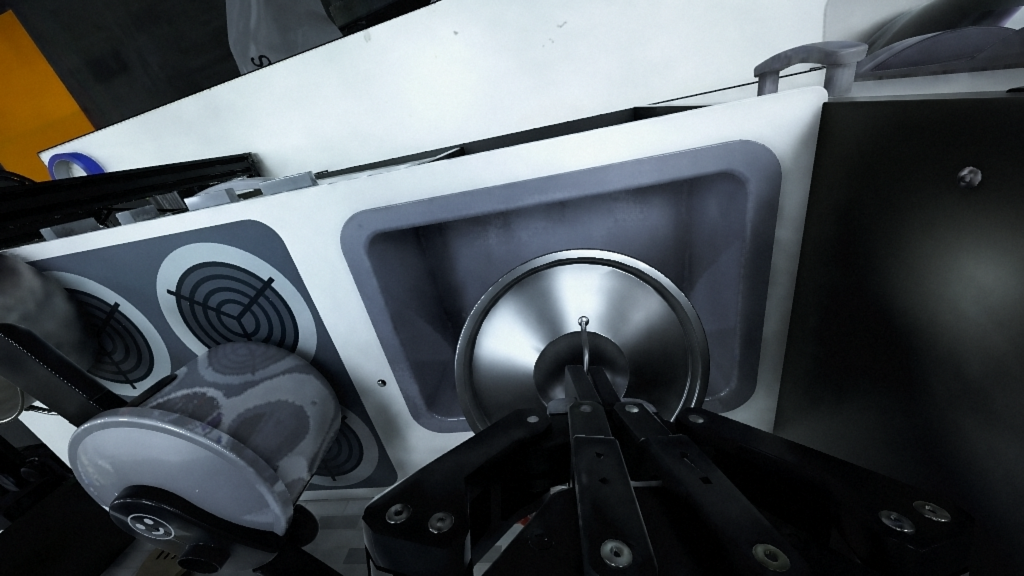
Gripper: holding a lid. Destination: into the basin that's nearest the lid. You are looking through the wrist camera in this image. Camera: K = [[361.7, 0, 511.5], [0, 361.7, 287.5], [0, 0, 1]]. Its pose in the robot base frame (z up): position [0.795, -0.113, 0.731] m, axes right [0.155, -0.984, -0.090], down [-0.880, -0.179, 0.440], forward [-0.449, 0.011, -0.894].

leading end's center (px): [578, 368]
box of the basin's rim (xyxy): [357, 167, 752, 421]
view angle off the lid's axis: 24.5 degrees
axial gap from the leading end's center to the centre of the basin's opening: 62 mm
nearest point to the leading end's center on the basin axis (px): [559, 385]
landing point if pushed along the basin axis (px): [571, 306]
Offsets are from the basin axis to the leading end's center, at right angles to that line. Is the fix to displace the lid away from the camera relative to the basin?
Yes
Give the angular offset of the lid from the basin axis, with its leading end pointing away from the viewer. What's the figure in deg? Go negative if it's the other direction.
+15.1
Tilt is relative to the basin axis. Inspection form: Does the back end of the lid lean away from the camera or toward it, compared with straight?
The back end leans 15.1° toward the camera.
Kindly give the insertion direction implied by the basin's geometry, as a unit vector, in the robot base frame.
[0.00, 0.00, -1.00]
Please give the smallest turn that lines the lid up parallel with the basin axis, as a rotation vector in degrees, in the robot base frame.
[-1, -16, 0]
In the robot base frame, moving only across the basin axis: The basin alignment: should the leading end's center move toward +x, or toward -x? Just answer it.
-x
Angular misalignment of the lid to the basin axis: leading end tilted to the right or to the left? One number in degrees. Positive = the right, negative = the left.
-5.2
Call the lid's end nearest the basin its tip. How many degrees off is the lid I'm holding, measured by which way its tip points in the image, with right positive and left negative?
-5.2°
